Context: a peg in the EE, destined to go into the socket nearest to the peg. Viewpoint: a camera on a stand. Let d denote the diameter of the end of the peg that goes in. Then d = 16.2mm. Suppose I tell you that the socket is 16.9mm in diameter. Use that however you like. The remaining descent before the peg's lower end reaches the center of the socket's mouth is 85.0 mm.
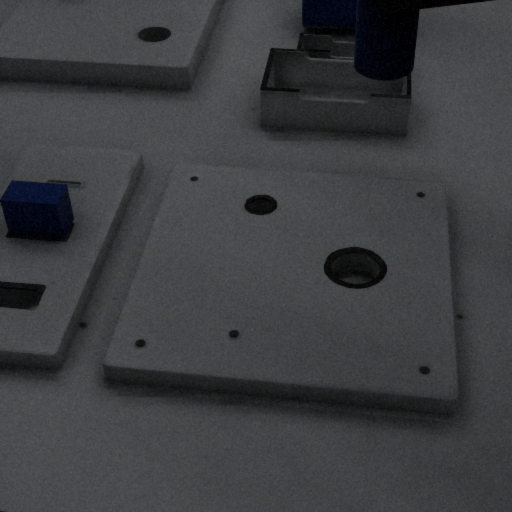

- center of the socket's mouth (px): (355, 267)
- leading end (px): (383, 67)
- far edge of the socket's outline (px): (357, 251)
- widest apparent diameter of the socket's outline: 49 px
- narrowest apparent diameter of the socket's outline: 32 px
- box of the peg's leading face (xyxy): [353, 53, 413, 81]
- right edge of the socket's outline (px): (380, 269)
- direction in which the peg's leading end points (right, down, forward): [0.03, 0.75, 0.66]
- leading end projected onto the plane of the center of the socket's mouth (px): (361, 291)
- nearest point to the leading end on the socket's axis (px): (374, 45)

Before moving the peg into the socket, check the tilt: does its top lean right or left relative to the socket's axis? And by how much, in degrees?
left, 1 degree

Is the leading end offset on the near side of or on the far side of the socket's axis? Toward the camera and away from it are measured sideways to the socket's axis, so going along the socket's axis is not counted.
near side
